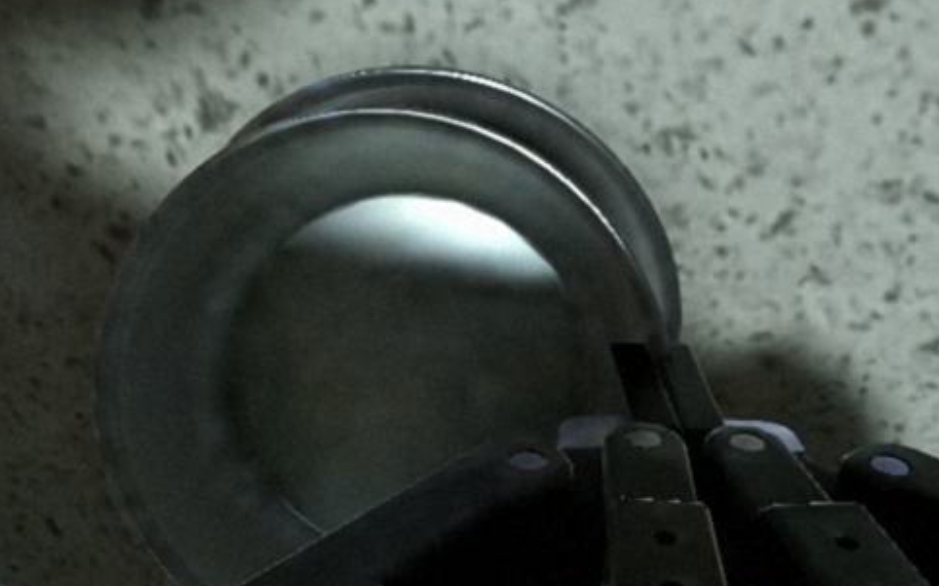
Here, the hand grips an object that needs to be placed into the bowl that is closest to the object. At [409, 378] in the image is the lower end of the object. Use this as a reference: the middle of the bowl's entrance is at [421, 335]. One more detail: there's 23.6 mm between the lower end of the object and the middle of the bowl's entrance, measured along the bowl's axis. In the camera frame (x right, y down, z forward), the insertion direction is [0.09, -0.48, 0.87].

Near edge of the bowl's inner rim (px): [502, 98]
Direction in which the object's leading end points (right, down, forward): [0.07, -0.14, 0.99]
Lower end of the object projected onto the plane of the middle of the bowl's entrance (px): [424, 335]
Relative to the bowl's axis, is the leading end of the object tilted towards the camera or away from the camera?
Away
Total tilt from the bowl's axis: 21 deg
